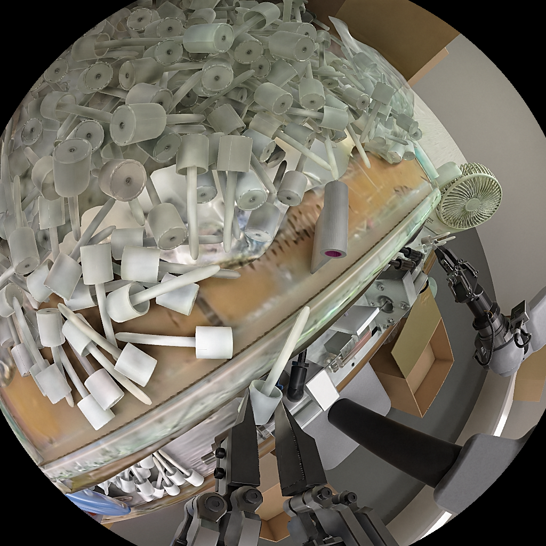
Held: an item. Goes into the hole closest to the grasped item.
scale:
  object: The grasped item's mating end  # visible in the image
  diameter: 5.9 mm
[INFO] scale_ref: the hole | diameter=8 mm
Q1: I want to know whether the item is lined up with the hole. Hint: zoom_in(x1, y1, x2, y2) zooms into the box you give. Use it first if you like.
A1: zoom_in(240, 230, 390, 380)
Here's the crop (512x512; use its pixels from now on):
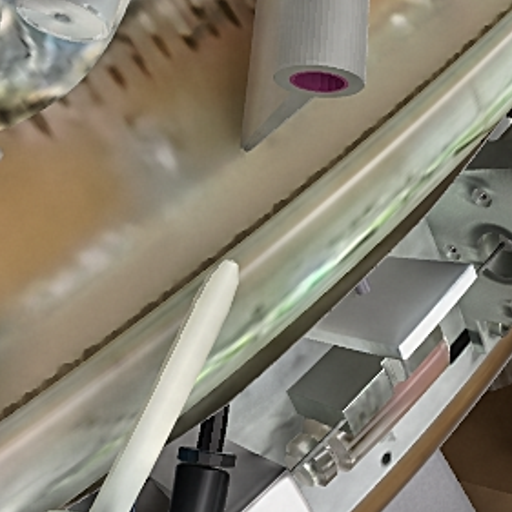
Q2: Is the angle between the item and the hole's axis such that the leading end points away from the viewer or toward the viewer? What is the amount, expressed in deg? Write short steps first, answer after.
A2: If it were straight, the item would be seen about 85° from end-on
It's seen about 90° from end-on
Its back end leans 90 - 85 = 5° away from the viewer, so its leading end points toward the viewer
So: Toward, 5 degrees
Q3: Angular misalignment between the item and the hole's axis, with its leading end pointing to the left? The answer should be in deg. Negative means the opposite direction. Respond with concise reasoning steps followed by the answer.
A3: Leading end at [232, 259]
30 mm back along its center line: [152, 427]
If it were straight, that would be at [202, 446]
The difference has a component of 54.1 px to the left
At about 6.3 px/mm, that's 54.1 / 6.3 = 8.6 mm
Its back end leans asin(8.6 / 30) = 17° that way, so its leading end points to the right
So: -17
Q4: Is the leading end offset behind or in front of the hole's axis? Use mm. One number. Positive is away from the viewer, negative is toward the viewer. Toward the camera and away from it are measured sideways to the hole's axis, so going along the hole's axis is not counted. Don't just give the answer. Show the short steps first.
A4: Leading end at [232, 259], hole at [318, 82]
Gap along the axis ≈ 27.9 mm
Pushed straight in, it lands at [253, 92]
Its miss has a component of 17.3 px away from the viewer
Scale that way ≈ 2.09 px/mm
Offset = 17.3 / 2.09 = 8.3 mm
So: 8.3
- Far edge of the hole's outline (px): [316, 90]
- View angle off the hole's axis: 70 degrees
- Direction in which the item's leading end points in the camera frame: [0.42, -0.91, 0.08]
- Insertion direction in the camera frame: [0.16, -0.96, 0.23]
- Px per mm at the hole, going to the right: 6.4
